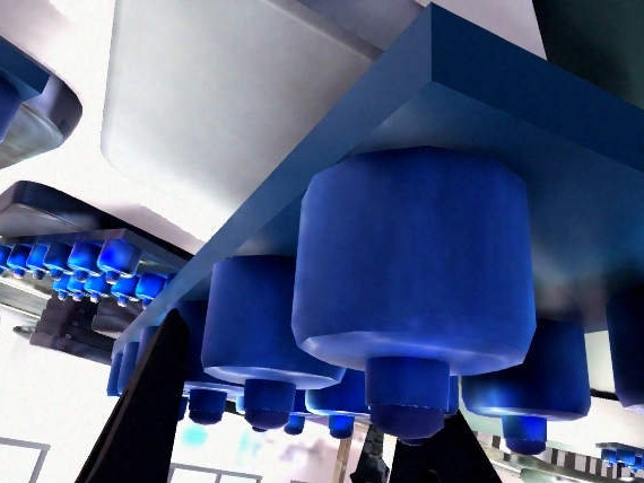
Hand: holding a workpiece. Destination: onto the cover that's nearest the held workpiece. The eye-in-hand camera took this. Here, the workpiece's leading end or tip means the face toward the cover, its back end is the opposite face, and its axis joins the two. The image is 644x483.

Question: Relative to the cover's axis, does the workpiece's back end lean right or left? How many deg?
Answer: Right, 9.7°
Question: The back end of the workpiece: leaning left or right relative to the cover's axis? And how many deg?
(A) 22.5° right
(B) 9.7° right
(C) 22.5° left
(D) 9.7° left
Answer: B
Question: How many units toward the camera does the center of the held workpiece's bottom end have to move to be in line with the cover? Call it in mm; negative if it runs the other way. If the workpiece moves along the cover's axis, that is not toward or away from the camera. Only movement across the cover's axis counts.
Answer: -20
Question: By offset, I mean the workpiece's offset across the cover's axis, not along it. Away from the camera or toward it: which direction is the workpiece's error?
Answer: Toward the camera.
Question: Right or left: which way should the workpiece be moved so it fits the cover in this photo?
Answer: left
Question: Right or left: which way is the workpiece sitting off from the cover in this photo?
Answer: right
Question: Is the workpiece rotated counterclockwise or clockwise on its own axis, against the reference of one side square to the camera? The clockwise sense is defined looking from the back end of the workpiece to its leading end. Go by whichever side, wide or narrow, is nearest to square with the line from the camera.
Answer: Clockwise
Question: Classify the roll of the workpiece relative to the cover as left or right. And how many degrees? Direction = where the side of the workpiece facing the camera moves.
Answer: Right, 1.4°
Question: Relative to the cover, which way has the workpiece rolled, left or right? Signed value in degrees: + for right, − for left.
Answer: +1.4
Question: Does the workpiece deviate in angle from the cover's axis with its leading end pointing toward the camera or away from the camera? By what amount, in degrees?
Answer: Away, 2.1°
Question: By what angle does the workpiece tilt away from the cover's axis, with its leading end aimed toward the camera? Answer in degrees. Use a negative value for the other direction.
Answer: -2.1
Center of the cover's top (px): (299, 179)
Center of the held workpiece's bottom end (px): (294, 316)
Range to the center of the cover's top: 15.1 cm
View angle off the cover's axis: 63.2°
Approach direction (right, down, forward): [0.26, -0.92, 0.28]
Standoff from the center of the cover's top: 44 mm
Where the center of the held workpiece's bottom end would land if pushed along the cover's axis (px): (337, 153)
